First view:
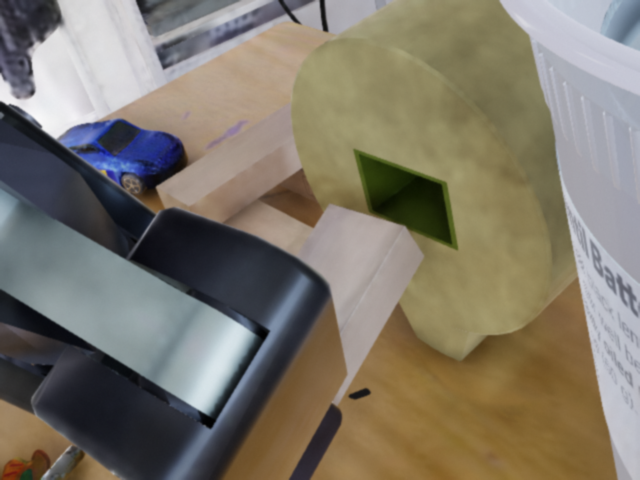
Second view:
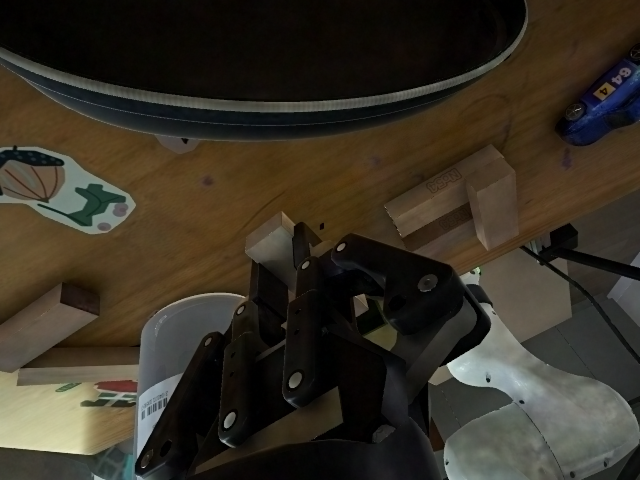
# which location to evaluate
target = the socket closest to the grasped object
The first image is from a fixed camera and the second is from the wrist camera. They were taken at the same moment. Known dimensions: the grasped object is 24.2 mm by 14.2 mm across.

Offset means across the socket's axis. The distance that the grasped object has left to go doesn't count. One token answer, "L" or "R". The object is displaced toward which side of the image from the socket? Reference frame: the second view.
L
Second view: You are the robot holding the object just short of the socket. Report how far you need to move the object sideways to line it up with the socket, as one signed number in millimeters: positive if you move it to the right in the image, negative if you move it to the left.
+0.7 mm
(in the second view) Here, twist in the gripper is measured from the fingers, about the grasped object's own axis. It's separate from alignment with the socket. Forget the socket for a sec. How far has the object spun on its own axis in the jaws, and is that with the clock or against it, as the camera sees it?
2 degrees with the clock
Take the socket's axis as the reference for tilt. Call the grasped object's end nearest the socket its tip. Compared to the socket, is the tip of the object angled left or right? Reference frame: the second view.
Right.
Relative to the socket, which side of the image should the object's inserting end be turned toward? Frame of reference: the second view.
Left
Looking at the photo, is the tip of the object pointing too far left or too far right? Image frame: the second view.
It's pointing too far right.
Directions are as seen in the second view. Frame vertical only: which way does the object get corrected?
Toward the bottom
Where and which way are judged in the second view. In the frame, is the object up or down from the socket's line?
It's up from the line in the frame.
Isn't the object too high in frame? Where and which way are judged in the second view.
Yes
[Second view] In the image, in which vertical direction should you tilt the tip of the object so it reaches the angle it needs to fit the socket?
Up
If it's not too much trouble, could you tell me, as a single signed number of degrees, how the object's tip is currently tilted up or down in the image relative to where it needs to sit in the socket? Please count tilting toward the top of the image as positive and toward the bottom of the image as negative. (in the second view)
-16°
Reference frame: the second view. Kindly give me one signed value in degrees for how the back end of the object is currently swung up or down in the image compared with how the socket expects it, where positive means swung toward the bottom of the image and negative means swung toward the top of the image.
-16°
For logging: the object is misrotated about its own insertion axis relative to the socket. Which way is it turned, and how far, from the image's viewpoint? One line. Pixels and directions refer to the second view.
clockwise 2 degrees
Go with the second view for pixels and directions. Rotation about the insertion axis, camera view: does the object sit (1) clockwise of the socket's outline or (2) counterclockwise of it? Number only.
1
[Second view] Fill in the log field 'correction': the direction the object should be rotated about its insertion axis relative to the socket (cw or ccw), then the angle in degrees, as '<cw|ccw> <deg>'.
ccw 2
